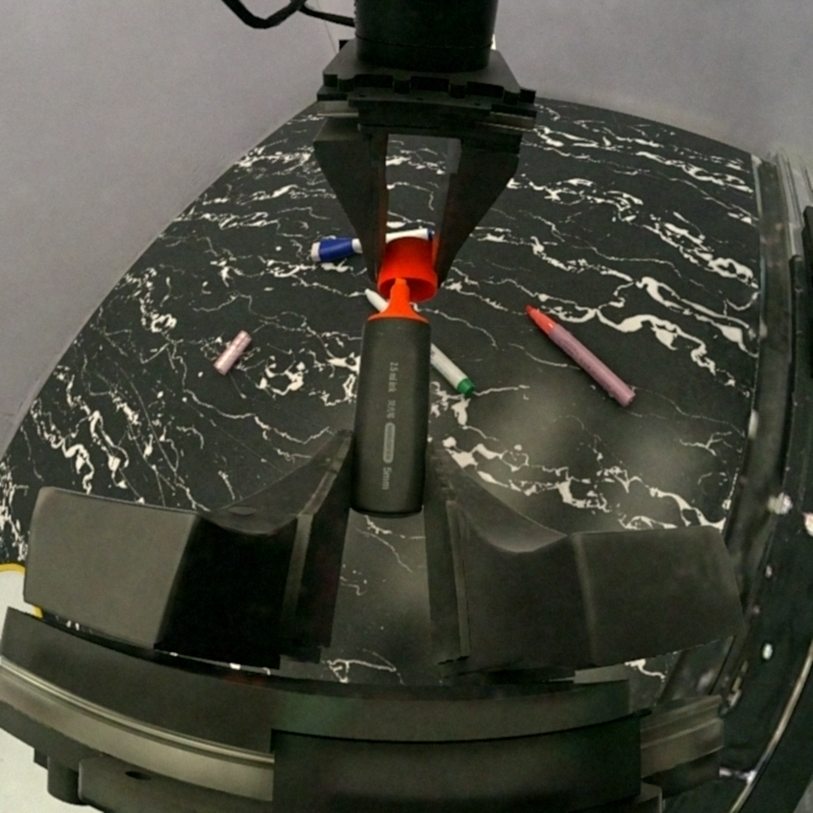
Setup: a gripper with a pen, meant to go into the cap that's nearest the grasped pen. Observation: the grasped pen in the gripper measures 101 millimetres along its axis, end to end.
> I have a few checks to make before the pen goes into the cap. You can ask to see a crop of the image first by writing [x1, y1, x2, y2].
[340, 240, 460, 360]
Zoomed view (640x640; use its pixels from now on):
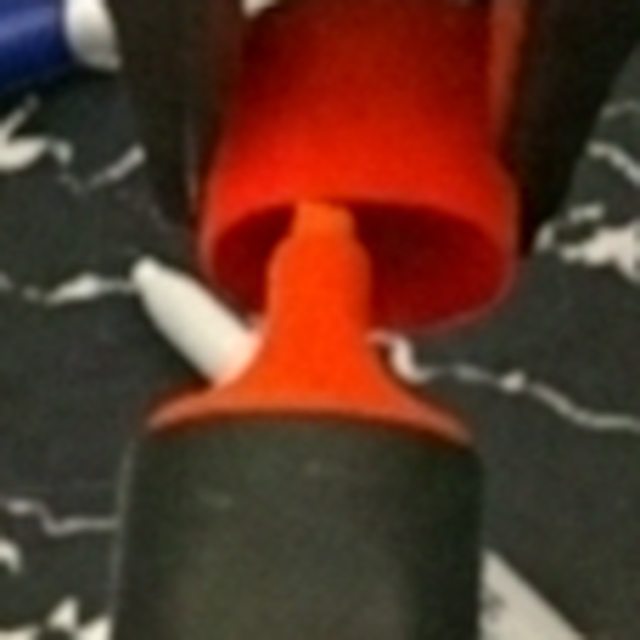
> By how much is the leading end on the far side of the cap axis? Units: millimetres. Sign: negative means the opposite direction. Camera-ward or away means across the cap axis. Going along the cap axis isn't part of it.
-10
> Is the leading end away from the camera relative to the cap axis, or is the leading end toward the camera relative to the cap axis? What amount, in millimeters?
toward, 10 mm
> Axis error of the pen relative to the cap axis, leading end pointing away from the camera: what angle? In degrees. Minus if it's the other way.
-4.6
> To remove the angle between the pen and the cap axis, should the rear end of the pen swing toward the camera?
yes
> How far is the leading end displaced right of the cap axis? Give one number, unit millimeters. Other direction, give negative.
-3
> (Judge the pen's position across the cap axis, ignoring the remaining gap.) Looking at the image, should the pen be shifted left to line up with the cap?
No
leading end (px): (324, 202)
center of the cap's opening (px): (357, 266)
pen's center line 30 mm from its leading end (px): (303, 502)
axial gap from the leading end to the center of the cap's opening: 3 mm
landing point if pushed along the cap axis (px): (326, 178)
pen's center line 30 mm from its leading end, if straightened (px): (301, 482)
